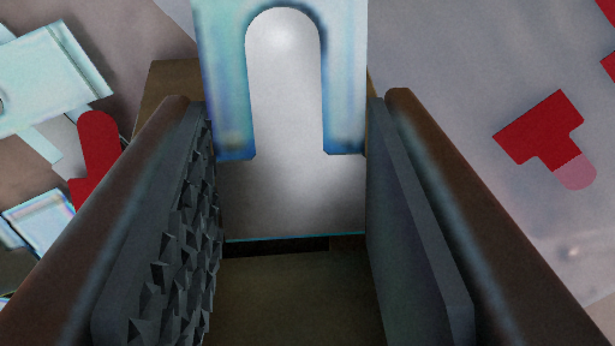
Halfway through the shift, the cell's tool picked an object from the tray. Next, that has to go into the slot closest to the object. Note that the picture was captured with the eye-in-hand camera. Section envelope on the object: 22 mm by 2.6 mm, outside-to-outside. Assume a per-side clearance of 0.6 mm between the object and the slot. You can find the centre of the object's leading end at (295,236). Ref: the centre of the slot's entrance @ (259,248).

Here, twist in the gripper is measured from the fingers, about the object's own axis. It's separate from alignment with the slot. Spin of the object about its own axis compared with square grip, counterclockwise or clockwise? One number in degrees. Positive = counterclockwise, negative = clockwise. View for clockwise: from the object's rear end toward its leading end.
+1

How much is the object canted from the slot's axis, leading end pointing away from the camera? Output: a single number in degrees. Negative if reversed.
-2

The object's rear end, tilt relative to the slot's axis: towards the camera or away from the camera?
away

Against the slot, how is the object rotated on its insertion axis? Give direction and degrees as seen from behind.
Clockwise 2°

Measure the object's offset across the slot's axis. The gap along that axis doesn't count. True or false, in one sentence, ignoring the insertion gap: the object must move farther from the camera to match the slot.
True, it must move farther from the camera.

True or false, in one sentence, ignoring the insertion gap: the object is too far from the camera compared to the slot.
False, it is not too far from the camera.
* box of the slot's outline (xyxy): [187, 234, 331, 261]
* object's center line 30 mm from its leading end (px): (283,63)
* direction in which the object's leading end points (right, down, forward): [0.04, 0.82, 0.58]
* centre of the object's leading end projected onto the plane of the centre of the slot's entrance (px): (295,248)
